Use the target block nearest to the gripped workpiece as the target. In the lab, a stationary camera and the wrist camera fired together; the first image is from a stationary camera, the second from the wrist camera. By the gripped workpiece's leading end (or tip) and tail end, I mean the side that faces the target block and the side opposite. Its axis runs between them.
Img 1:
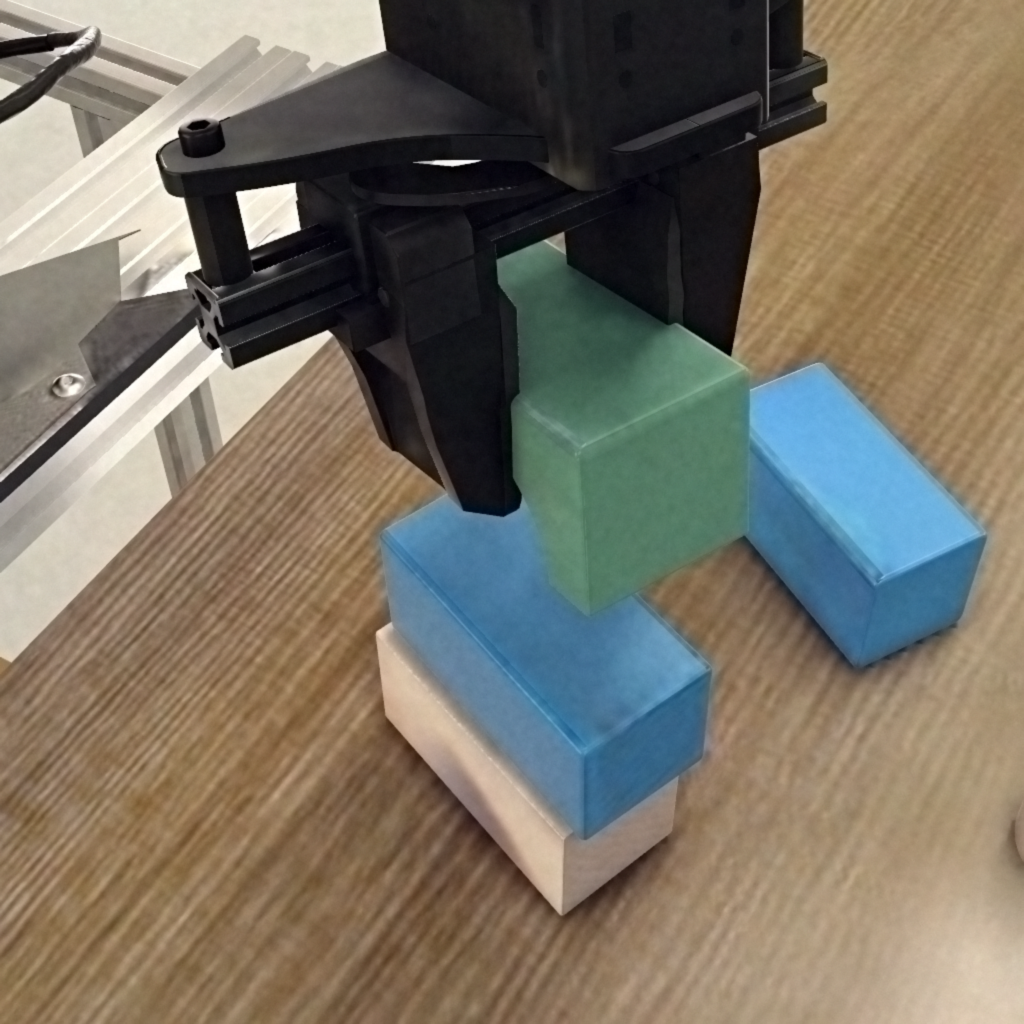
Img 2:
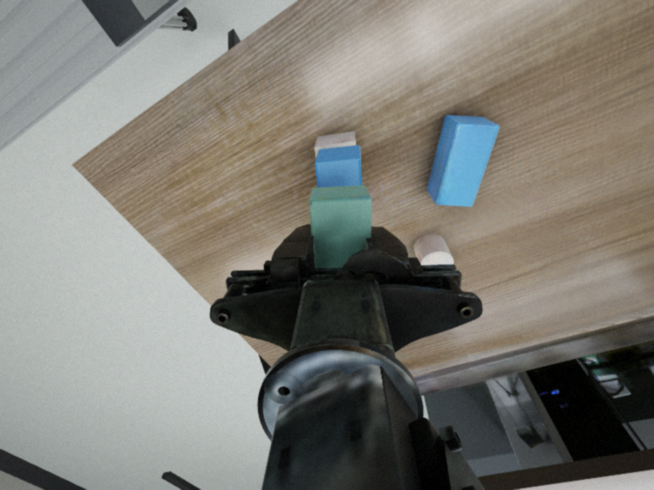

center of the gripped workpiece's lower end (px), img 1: [554, 480]
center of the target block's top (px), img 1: [539, 595]
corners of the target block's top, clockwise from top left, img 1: [373, 529], [503, 459], [719, 667], [582, 756]
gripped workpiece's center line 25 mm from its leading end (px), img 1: [540, 348]
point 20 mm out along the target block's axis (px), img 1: [539, 521]
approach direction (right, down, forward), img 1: [0.02, 0.67, 0.74]
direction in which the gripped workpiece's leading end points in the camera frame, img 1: [0.10, 0.78, 0.62]
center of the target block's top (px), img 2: [341, 205]
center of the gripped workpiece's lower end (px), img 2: [340, 237]
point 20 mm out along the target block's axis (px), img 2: [340, 219]
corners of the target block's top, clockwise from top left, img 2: [313, 162], [361, 158], [364, 242], [324, 244]
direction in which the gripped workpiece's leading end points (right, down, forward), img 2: [0.04, -0.38, 0.92]
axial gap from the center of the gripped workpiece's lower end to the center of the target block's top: 34.2 mm
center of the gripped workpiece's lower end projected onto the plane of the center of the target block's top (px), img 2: [341, 211]
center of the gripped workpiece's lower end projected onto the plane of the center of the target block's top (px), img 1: [553, 612]

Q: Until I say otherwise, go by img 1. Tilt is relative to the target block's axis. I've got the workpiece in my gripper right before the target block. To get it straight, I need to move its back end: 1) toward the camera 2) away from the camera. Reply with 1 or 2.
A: 1

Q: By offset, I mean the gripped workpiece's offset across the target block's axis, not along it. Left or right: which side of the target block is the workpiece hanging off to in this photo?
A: right

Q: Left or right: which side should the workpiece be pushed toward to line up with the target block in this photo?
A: left

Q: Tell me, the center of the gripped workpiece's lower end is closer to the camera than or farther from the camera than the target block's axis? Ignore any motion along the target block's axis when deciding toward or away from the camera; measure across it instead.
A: closer

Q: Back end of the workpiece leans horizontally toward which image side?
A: Left

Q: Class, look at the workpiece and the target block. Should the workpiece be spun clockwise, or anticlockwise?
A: anticlockwise

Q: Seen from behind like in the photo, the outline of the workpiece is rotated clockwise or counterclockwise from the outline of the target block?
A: clockwise
